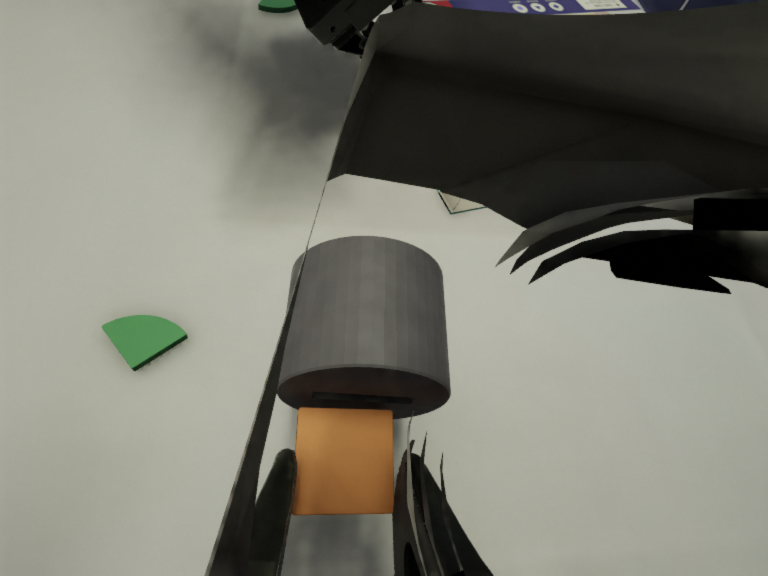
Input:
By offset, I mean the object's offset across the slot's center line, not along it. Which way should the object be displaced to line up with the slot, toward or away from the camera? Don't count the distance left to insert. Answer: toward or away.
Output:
toward
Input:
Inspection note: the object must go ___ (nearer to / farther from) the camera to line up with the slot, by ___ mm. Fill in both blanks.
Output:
Nearer to, 5.2 mm
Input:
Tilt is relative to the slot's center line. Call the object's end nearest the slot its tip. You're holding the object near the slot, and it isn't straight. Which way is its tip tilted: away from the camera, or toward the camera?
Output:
toward
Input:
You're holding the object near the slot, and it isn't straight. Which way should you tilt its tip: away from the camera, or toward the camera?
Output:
away
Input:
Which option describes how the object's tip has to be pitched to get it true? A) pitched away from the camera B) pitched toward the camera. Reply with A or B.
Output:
A
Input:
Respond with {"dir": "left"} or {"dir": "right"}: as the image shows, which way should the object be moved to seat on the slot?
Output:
{"dir": "right"}
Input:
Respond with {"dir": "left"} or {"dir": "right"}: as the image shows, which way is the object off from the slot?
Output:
{"dir": "left"}
